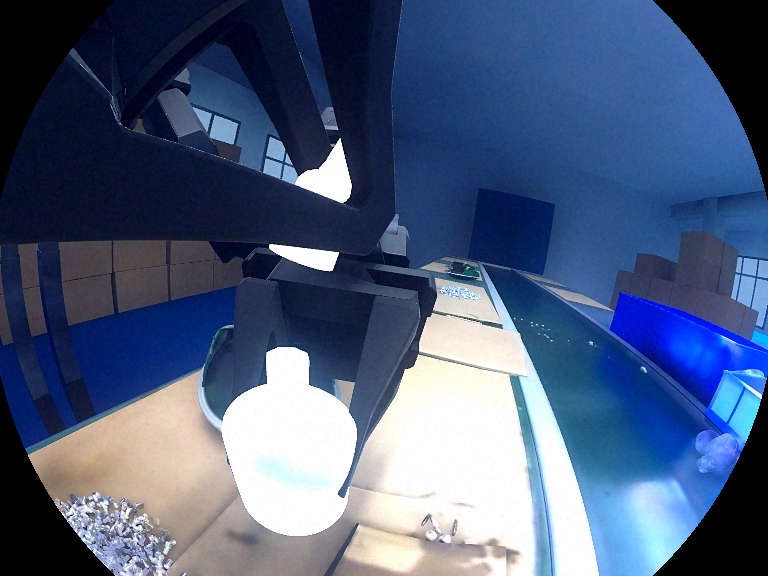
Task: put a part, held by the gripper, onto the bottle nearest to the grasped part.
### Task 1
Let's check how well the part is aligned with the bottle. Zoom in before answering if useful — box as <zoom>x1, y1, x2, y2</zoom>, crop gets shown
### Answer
<zoom>90, 30, 490, 430</zoom>
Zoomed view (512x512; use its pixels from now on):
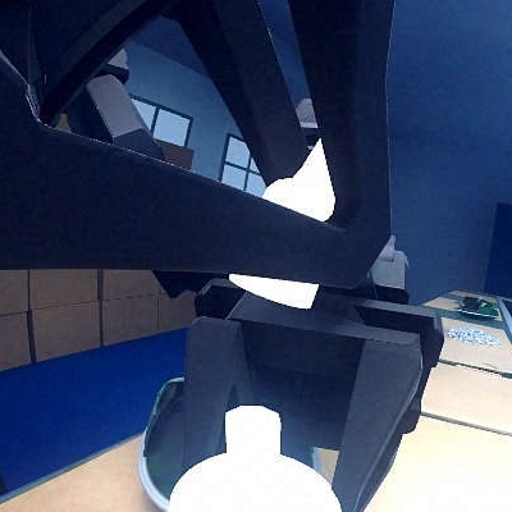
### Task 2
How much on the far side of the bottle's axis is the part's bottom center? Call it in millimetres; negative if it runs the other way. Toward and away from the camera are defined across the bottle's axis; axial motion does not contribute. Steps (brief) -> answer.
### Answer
Bottom at [270, 291], bottle at [252, 418]
Gap along the axis ≈ 28.7 mm
Pushed straight on, it lands at [262, 424]
Its miss has a component of 5.5 px nearer to the camera
Scale that way ≈ 2.18 px/mm
Offset = 5.5 / 2.18 = 2.5 mm
So: -2.5
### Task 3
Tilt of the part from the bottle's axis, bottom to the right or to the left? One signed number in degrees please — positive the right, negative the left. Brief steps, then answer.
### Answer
Bottom at [270, 291]
20 mm back along its center line: [308, 195]
If it were straight, that would be at [283, 189]
The difference has a component of 26.0 px to the right
At about 5.19 px/mm, that's 26.0 / 5.19 = 5.0 mm
Its top leans asin(5.0 / 20) = 14° that way, so its bottom points to the left
So: -14
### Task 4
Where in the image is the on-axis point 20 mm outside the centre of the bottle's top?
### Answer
[256, 331]
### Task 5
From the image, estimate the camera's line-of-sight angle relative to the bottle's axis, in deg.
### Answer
61°
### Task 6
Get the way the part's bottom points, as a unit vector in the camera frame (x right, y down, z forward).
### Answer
[-0.38, 0.91, 0.14]
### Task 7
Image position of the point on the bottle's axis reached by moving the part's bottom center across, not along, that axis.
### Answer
[259, 289]
